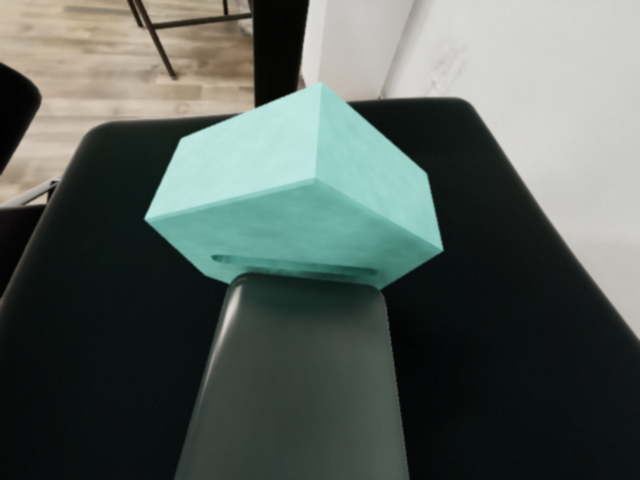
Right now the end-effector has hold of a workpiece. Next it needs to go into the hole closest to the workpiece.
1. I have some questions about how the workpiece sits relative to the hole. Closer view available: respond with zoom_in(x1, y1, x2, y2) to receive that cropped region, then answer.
zoom_in(160, 150, 490, 480)
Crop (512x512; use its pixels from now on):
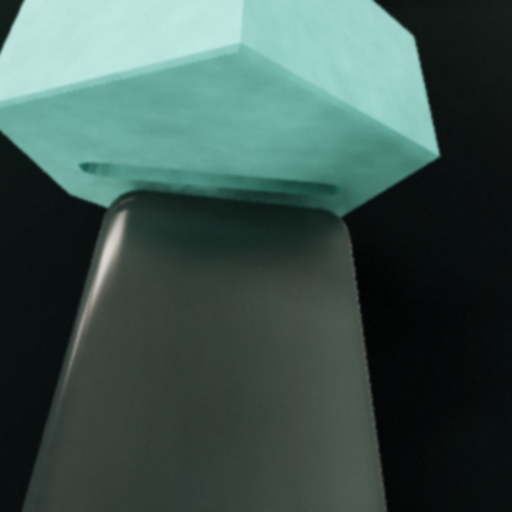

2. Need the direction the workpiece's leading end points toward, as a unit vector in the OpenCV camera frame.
[0.03, -0.83, 0.56]

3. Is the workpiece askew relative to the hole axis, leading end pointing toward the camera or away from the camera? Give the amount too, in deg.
Away, 8°

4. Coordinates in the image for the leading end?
(233, 201)

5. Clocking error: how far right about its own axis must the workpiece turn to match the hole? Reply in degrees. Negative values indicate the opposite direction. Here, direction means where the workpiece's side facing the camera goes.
-1

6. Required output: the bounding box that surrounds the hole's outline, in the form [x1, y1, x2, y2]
[82, 163, 343, 195]

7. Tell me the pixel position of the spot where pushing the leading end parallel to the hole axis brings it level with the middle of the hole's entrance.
(234, 193)

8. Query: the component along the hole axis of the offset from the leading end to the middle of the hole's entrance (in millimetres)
2.0 mm

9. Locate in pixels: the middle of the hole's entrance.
(216, 180)

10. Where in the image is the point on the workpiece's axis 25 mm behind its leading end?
(227, 299)

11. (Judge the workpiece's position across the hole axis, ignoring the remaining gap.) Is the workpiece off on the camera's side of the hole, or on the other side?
the other side
